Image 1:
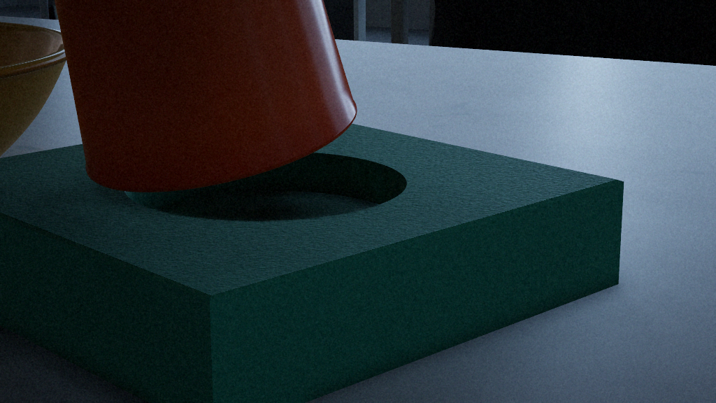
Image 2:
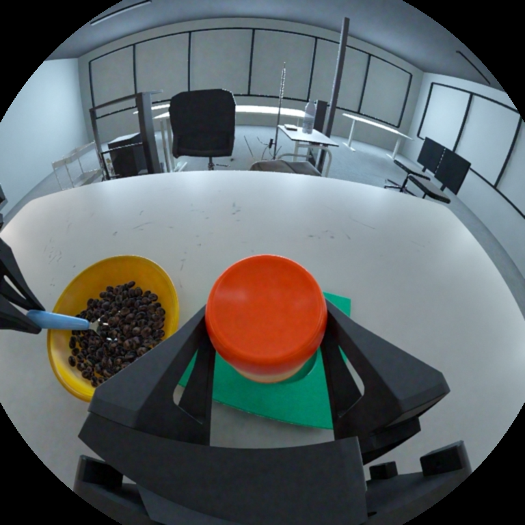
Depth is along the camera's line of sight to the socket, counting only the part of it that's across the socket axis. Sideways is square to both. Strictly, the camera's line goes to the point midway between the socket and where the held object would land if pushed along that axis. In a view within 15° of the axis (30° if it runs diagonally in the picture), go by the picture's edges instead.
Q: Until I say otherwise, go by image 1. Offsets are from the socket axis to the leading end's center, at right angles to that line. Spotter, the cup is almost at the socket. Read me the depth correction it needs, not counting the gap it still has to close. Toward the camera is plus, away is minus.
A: +7 mm
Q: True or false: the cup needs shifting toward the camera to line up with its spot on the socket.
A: True
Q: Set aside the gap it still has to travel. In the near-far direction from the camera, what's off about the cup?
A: It's too far from the camera.
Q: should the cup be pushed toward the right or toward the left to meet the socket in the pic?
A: toward the right
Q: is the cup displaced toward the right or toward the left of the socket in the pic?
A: toward the left
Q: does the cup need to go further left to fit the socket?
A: no
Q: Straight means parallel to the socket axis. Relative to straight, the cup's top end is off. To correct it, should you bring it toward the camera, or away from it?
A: away
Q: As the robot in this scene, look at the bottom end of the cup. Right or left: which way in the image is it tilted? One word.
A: right
